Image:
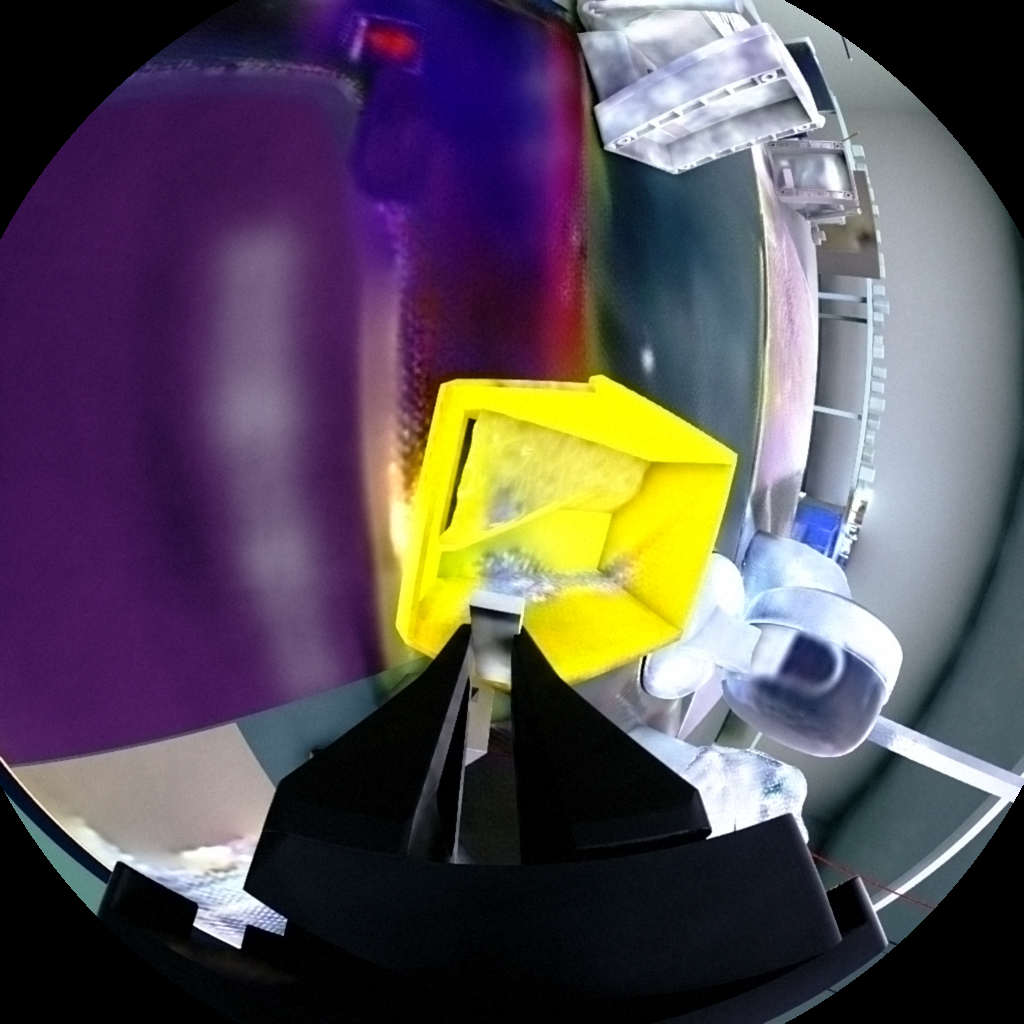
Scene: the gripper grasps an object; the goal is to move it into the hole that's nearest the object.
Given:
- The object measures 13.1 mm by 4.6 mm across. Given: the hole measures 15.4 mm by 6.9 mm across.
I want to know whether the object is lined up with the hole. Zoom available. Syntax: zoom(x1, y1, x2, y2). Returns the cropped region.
zoom(380, 550, 600, 770)
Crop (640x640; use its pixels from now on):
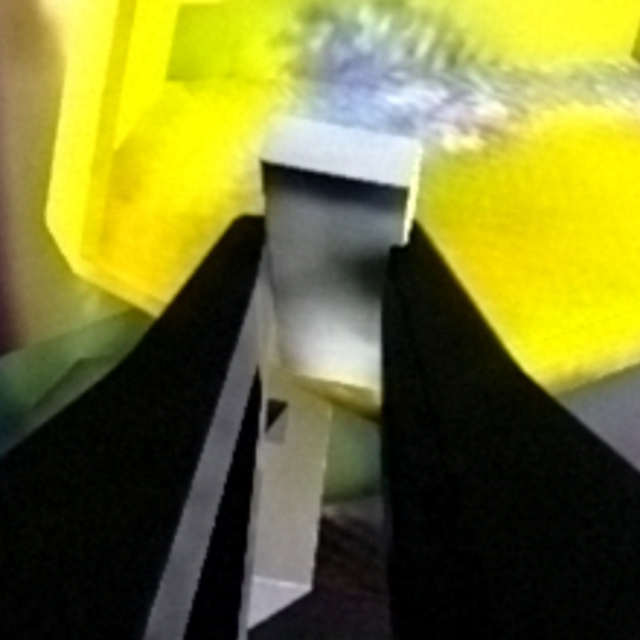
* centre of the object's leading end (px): x=334, y=363
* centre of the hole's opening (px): x=235, y=412
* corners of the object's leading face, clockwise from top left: x=286, y=337, x=389, y=356, x=383, y=390, x=278, y=370
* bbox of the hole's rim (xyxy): [178, 379, 290, 445]
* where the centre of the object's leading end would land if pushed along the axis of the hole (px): x=281, y=429
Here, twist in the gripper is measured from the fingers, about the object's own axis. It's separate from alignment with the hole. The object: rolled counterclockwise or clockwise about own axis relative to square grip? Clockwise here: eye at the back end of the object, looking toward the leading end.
clockwise
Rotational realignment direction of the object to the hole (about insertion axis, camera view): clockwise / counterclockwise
counterclockwise
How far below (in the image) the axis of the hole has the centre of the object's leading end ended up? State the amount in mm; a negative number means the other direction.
1.7
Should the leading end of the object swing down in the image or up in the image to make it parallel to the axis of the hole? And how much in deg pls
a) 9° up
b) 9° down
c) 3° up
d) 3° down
d
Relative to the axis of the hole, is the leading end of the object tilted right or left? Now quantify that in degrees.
15° right
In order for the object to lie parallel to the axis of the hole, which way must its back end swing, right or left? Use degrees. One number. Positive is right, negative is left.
15
